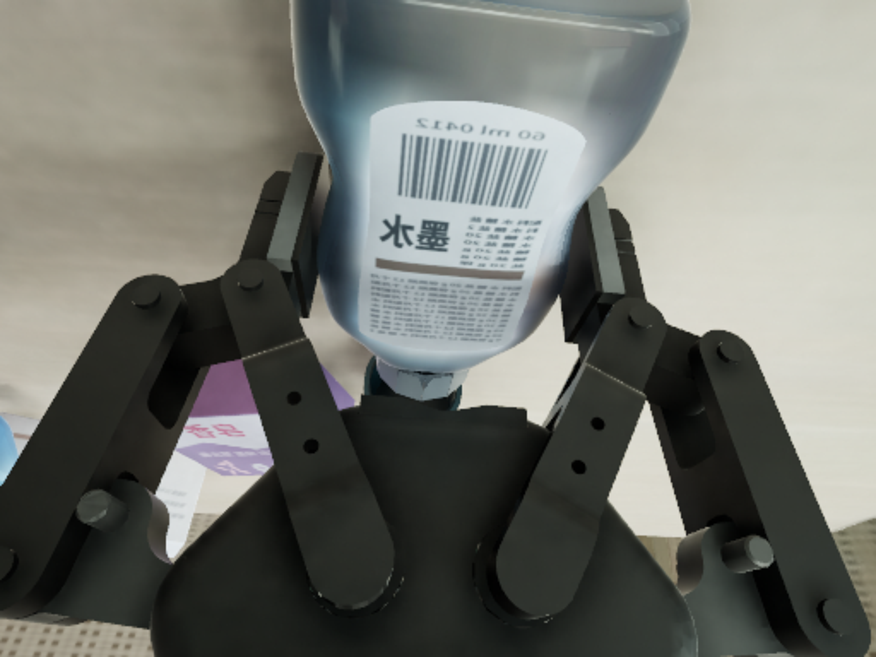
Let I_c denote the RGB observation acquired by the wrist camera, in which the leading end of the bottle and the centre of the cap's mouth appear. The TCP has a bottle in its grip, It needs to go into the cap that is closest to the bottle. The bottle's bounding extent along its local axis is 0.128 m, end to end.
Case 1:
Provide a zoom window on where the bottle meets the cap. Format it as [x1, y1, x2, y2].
[130, 0, 610, 480]
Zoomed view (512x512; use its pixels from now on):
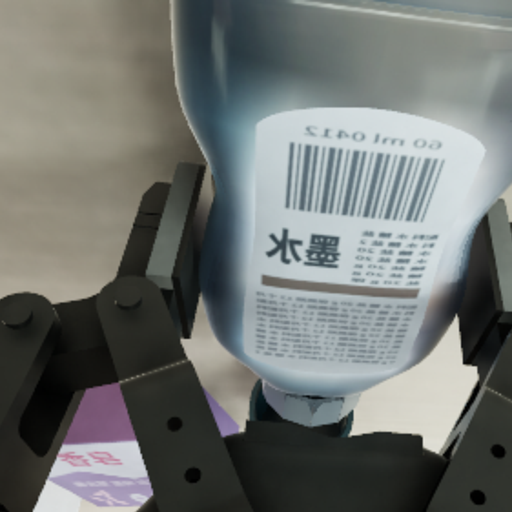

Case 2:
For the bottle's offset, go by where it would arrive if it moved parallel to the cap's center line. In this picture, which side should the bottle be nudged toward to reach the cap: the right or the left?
It should be nudged toward the left.

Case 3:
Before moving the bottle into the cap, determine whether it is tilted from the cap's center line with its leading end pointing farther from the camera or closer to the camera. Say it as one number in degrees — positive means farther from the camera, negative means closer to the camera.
1

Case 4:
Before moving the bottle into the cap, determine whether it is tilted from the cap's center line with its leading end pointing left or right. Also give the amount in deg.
1° left

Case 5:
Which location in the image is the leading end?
[312, 379]

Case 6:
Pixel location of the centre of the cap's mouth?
[301, 407]

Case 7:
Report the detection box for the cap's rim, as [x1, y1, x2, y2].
[255, 369, 347, 450]

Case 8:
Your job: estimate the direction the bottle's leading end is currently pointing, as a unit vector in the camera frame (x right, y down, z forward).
[-0.12, 0.54, 0.83]

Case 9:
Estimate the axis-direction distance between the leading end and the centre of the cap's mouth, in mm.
24.1

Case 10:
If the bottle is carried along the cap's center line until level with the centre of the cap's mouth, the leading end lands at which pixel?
[307, 412]

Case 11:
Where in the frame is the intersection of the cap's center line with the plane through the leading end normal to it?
[306, 374]
